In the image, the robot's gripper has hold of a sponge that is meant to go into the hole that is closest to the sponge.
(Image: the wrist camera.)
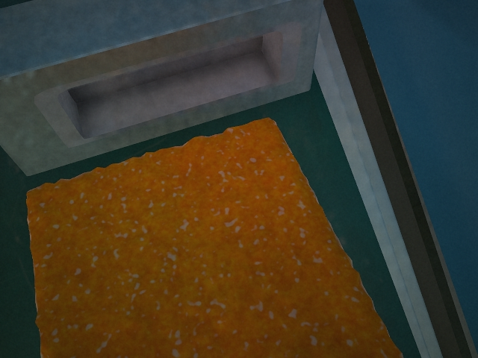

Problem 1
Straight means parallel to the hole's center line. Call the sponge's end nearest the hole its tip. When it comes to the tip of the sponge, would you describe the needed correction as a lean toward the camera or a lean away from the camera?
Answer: Toward

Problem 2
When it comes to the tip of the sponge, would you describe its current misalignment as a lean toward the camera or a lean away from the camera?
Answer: Away

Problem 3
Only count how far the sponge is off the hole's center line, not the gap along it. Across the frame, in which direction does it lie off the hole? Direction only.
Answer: left

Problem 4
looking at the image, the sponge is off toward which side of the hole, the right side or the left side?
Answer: the left side
